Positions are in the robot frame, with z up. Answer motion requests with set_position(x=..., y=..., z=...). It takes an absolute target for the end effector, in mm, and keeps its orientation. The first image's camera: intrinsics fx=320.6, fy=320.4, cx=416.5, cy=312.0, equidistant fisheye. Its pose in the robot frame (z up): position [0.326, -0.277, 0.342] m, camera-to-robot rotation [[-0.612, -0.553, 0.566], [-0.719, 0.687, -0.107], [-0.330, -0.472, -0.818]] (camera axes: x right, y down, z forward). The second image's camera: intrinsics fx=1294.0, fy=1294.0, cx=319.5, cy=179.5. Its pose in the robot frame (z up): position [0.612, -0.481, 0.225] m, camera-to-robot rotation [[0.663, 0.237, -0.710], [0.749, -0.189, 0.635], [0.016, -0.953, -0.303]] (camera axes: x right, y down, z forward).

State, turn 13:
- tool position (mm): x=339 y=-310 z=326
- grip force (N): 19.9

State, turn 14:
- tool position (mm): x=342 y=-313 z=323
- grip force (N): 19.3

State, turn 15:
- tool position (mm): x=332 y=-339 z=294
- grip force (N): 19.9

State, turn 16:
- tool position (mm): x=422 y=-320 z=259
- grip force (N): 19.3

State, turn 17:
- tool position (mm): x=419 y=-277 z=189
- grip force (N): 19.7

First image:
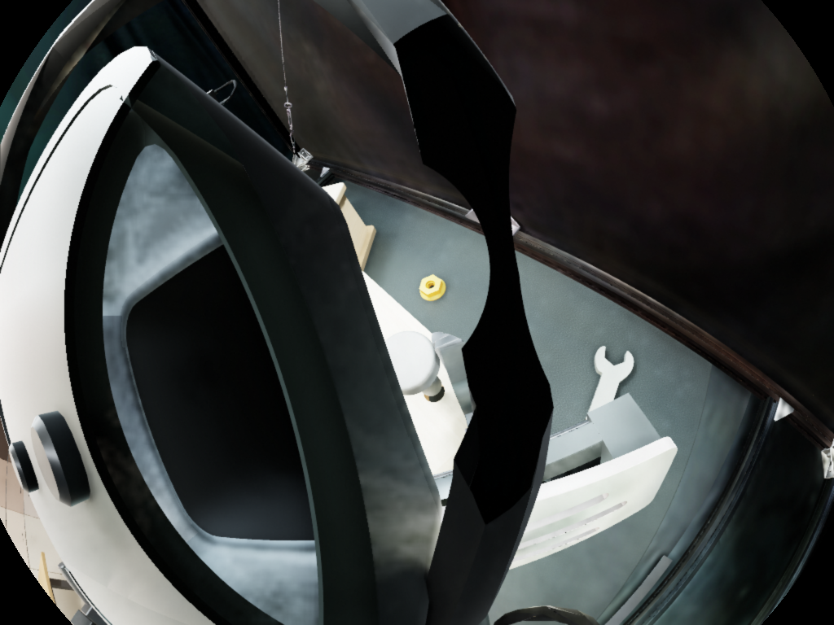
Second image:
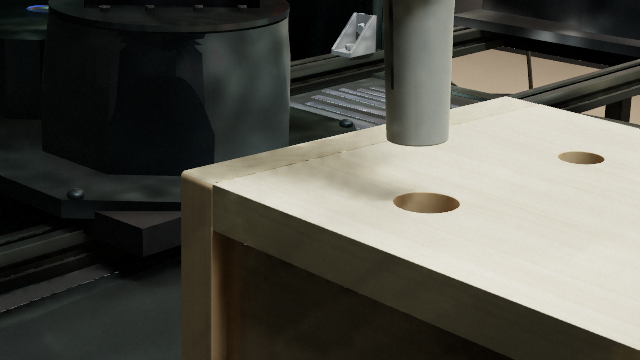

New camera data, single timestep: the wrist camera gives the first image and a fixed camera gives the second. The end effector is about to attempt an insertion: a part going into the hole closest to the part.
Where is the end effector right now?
x=419 y=-277 z=189
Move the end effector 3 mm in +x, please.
set_position(x=422, y=-277, z=189)
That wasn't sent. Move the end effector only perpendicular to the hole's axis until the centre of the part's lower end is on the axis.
set_position(x=421, y=-275, z=189)
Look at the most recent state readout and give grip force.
19.7 N
